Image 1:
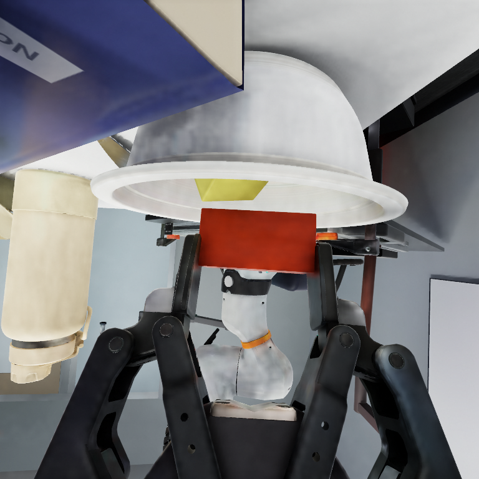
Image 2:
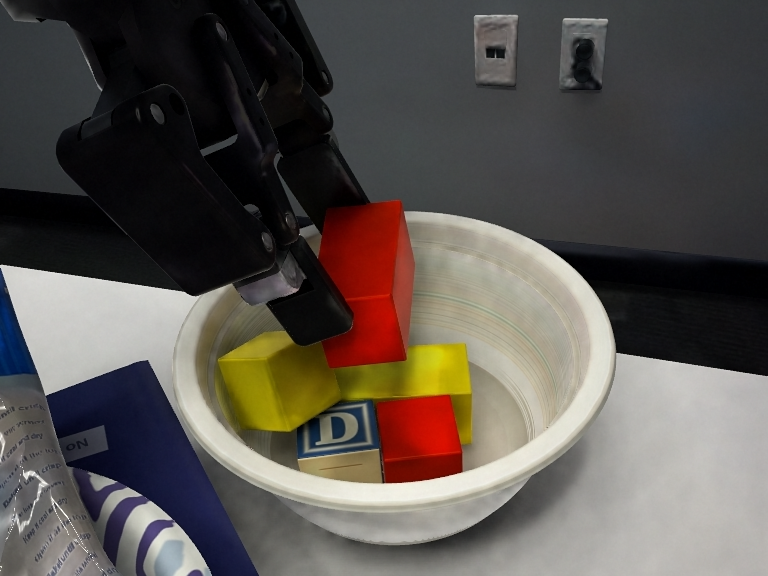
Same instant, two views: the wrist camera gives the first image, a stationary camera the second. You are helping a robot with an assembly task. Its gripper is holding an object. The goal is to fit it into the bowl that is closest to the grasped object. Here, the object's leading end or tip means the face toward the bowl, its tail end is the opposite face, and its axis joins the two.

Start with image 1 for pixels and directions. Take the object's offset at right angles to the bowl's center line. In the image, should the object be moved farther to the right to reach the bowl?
No
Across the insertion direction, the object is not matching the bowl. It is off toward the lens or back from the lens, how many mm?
Toward the lens, 6.4 mm.
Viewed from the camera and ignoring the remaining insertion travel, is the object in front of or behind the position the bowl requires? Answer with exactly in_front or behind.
in_front
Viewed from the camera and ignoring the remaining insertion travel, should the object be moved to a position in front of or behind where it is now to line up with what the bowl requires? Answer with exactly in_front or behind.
behind
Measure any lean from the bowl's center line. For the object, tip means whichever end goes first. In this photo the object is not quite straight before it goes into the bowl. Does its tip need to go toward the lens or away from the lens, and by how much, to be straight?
Toward the lens, 5°
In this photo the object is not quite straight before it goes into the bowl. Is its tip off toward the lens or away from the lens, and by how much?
Away from the lens, 5°
